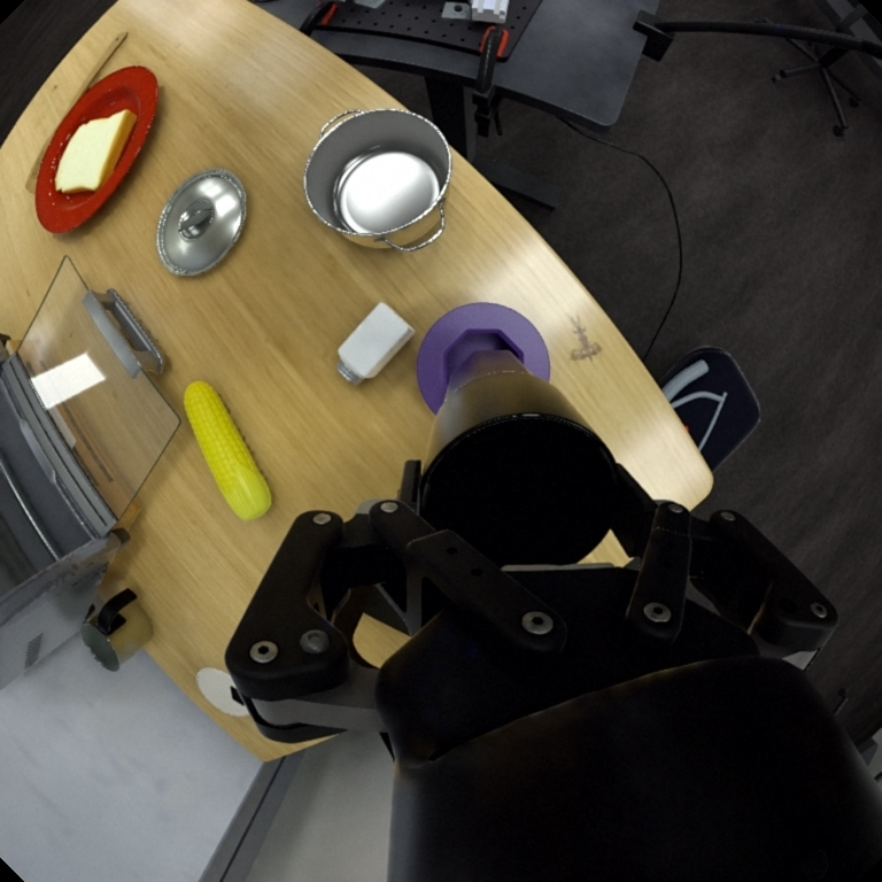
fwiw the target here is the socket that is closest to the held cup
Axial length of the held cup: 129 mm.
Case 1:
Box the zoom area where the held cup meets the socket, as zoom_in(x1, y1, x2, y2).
zoom_in(320, 230, 610, 520)
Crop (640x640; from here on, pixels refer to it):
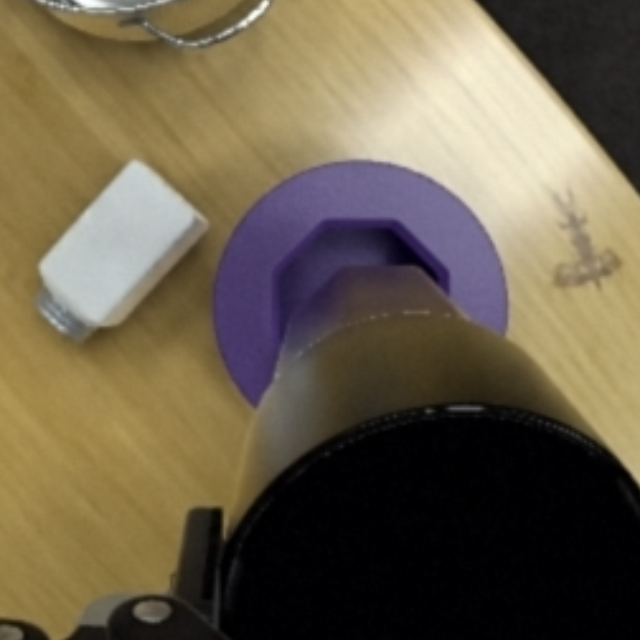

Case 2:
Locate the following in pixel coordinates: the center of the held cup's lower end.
[377, 349]

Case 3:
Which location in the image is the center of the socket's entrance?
[361, 307]

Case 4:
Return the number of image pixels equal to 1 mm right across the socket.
3.0

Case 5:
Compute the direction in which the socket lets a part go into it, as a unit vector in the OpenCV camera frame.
[0.07, -0.18, 0.98]

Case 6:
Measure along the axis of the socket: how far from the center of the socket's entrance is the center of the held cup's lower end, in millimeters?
Can't tell exactly when looking along the axis: roughly 21 to 54 mm. A side view would help.

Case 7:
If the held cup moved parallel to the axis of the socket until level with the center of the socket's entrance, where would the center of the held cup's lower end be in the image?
[371, 342]

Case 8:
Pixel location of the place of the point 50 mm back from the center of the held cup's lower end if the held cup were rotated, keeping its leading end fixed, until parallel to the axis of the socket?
[387, 360]

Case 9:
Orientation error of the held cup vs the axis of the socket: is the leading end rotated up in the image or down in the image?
up

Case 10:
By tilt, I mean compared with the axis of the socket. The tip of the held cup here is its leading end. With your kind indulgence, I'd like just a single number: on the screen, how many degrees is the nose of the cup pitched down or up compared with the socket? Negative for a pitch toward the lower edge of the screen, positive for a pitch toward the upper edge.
+17°

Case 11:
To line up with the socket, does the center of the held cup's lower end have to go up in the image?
yes

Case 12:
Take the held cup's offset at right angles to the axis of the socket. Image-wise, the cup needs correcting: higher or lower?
Higher

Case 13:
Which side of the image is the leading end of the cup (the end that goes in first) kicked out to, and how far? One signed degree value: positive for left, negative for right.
3°

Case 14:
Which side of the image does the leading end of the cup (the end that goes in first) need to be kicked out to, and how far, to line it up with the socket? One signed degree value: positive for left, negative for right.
-3°

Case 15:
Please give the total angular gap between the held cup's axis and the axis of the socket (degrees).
17°
